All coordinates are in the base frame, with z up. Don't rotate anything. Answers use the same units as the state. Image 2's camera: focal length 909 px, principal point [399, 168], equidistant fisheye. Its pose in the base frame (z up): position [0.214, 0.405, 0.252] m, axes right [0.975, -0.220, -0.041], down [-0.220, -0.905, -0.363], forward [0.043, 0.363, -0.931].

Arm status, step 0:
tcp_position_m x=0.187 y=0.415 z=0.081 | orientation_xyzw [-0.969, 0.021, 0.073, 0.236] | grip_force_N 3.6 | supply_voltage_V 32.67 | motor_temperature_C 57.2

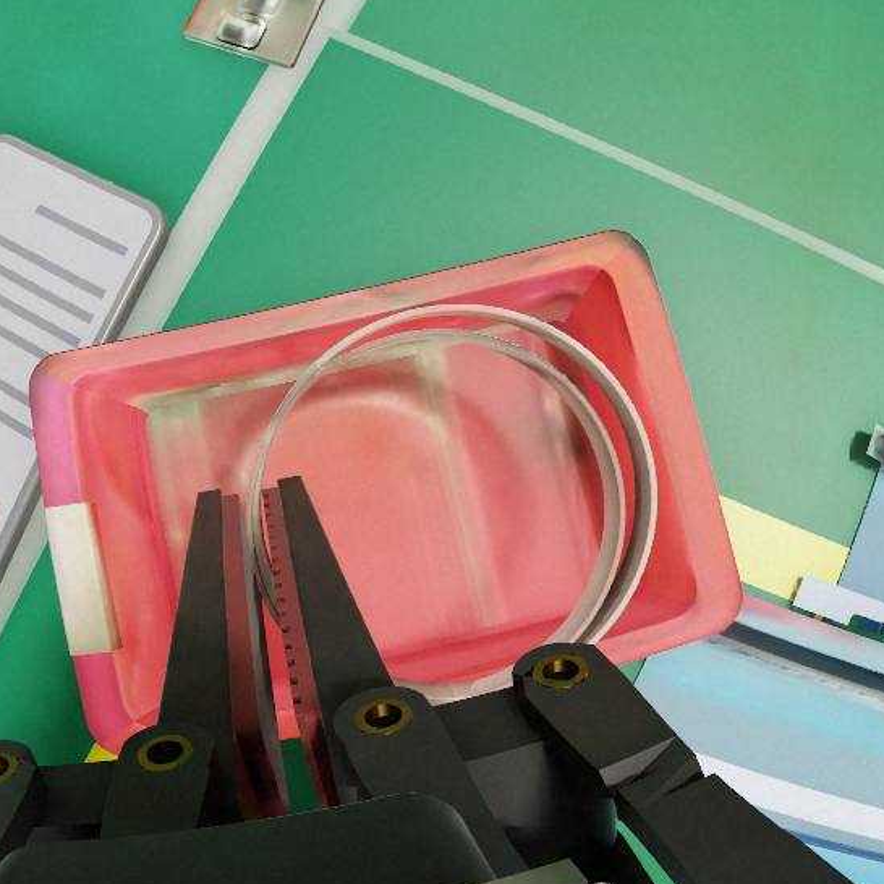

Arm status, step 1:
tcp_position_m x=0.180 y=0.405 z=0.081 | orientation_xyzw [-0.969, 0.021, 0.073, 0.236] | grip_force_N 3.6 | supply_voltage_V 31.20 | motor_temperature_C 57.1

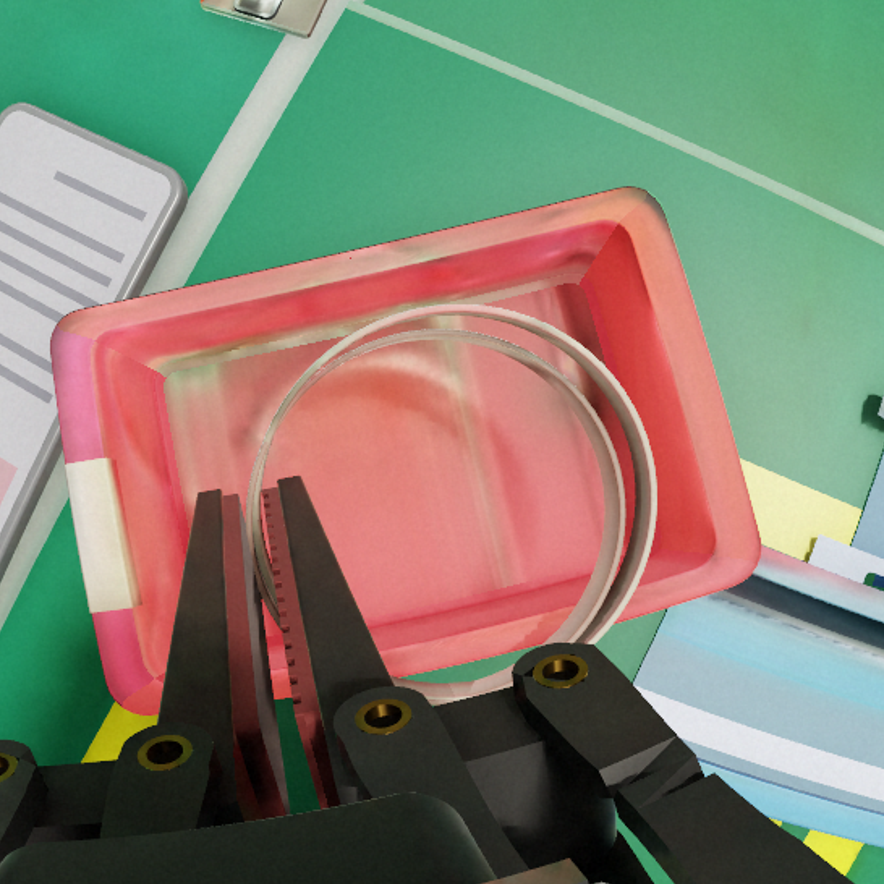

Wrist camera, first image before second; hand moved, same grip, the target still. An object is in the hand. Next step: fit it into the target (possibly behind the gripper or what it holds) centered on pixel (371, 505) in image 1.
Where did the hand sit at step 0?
x=0.187 y=0.415 z=0.081
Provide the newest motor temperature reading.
57.1 C
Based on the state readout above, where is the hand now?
x=0.180 y=0.405 z=0.081
